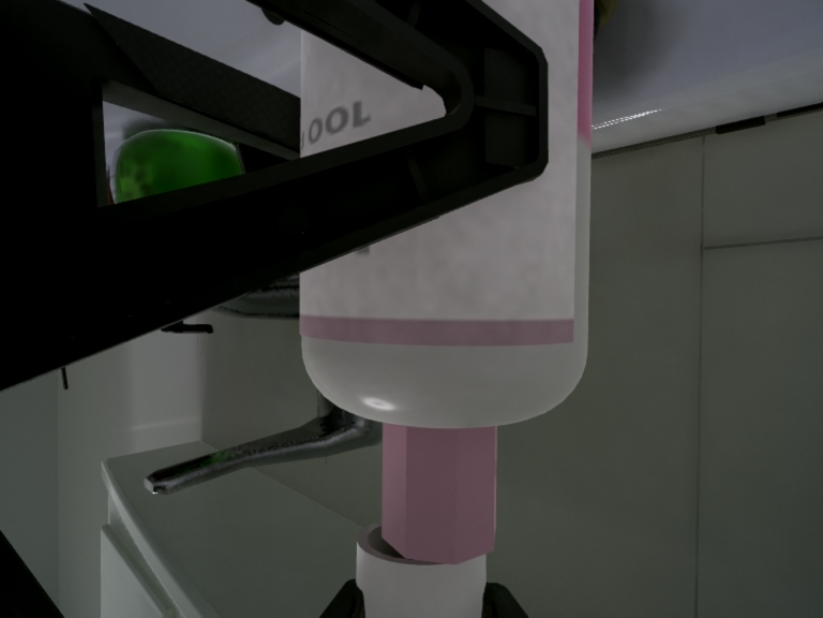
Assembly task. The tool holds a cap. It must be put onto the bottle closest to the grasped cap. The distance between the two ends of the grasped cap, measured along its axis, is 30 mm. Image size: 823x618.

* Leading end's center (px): (421, 537)
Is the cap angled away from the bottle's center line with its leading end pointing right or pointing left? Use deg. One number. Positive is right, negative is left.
-0.1
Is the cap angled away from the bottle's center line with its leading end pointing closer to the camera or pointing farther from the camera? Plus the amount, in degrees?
Farther, 7.1 deg
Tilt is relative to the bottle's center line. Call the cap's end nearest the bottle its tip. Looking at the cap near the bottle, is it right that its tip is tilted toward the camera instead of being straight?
No
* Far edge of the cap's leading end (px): (422, 516)
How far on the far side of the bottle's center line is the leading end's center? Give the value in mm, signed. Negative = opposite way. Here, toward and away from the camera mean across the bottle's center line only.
+11.7
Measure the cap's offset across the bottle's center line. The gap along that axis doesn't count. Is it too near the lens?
No
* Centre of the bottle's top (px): (440, 533)
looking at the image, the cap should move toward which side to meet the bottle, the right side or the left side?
the right side
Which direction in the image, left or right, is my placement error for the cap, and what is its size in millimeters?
Left, 3.3 mm
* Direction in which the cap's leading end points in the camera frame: [0.01, -0.99, 0.11]
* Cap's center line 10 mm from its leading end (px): (420, 595)
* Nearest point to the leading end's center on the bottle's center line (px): (440, 574)
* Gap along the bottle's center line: 6.7 mm
